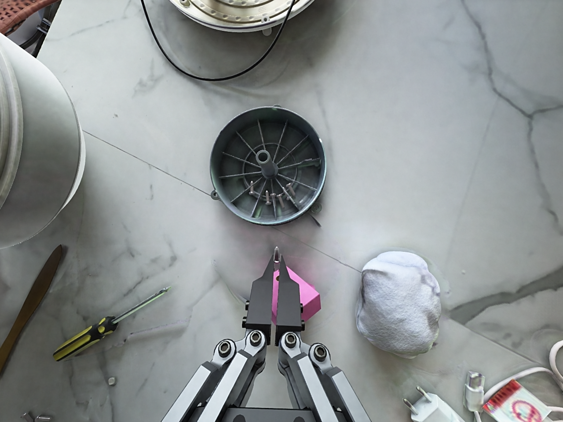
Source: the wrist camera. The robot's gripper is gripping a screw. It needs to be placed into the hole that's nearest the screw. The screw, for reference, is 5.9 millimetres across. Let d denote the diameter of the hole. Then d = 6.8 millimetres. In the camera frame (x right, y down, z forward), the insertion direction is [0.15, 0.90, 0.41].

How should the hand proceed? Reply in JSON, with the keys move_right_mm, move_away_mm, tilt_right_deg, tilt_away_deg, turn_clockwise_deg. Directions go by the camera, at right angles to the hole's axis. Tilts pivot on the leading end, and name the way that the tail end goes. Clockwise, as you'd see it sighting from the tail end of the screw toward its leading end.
{"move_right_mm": -0.3, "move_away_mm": 3.5, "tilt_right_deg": -9, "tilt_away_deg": 3, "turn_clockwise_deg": 0}
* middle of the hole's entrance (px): (279,278)
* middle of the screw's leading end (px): (276,262)
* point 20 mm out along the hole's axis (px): (276,260)
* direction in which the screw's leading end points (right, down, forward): [-0.01, 0.90, 0.44]
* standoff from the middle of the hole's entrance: 20.8 mm
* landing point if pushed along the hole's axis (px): (280,281)
